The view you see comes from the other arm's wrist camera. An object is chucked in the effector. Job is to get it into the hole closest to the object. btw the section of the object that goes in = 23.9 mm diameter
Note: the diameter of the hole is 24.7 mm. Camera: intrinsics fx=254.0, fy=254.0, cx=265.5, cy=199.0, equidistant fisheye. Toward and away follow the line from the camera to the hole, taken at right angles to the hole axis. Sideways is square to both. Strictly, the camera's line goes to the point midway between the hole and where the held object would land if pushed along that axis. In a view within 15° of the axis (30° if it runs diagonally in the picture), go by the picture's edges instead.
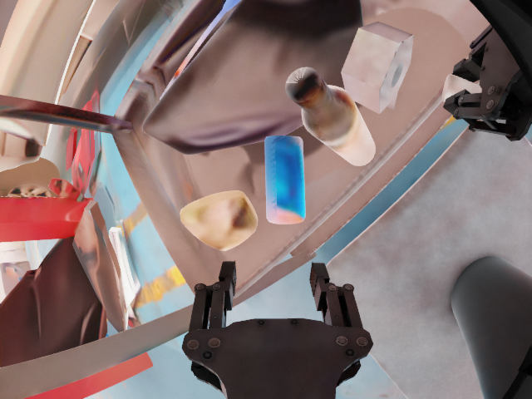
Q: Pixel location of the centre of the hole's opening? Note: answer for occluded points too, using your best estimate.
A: x=397, y=74
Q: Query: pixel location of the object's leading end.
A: x=445, y=87
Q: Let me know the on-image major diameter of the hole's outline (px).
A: 28
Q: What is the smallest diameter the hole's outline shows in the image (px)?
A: 6
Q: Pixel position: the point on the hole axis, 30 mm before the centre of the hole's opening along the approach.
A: x=429, y=91
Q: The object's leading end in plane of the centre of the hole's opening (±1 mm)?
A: No
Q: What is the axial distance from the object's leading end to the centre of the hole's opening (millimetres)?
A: 40.3
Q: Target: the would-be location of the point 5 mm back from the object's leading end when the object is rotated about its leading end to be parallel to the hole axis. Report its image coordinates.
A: x=451, y=90
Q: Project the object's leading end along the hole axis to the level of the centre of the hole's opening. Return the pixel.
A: x=401, y=64
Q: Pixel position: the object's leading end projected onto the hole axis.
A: x=441, y=97
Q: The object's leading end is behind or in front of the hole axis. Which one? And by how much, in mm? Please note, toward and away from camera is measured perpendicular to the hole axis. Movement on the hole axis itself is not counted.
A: Unclear from this view: somewhere between 13.0 mm in front and 4.0 mm behind. A closer look or another angle would help.
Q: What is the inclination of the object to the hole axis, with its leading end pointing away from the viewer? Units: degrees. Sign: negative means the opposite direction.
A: -11
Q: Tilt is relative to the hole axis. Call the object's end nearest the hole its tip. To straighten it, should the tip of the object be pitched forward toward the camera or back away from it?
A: The tip should be pitched back away from the camera.
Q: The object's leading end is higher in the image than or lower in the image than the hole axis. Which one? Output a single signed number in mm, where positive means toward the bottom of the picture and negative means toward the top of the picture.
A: -9.6
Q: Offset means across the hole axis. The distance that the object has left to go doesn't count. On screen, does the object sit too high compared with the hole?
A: Yes
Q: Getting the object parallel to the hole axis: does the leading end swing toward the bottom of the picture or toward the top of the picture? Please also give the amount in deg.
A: 10° up
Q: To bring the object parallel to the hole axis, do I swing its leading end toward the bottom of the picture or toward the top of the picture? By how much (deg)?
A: 10° up
